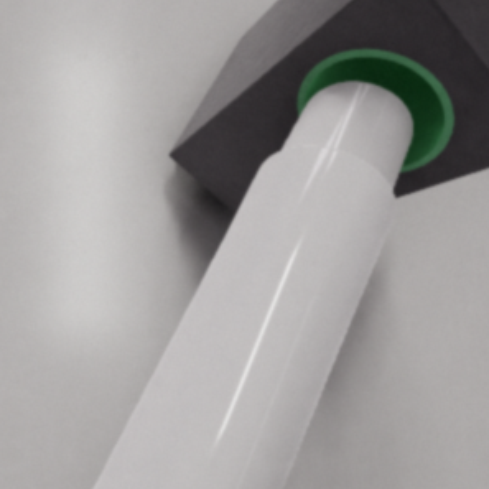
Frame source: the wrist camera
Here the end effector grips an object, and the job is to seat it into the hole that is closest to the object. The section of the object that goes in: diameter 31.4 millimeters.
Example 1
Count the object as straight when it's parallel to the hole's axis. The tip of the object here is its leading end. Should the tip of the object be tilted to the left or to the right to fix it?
The tip should be tilted to the right.

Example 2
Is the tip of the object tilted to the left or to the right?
The tip is tilted to the left.

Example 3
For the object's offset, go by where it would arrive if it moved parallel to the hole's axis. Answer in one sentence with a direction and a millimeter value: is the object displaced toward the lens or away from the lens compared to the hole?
It is displaced 2 mm toward the lens.

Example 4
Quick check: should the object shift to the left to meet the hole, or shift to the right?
It should shift to the right.

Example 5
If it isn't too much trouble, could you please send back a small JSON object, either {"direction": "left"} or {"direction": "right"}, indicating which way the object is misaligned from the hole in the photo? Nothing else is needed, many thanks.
{"direction": "left"}

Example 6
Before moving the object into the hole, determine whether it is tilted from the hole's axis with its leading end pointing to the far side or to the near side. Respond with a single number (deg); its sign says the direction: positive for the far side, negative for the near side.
2
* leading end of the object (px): [356, 124]
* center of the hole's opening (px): [369, 118]
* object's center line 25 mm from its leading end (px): [316, 212]
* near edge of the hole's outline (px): [400, 63]
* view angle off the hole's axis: 48 degrees
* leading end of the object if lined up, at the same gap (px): [361, 133]
